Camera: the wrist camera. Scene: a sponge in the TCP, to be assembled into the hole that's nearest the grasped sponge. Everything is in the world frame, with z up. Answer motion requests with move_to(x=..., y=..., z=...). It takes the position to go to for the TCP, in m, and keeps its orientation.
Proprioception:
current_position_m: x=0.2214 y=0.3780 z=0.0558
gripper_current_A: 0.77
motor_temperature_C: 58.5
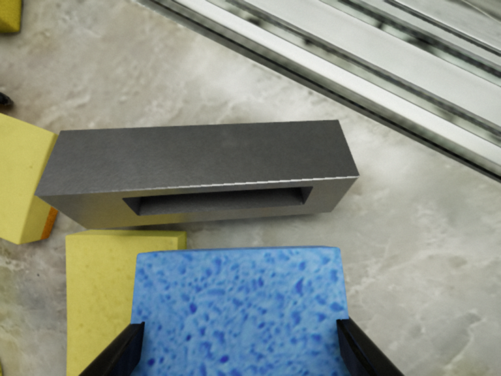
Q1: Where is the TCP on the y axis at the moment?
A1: 0.3780
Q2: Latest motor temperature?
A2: 58.5 C
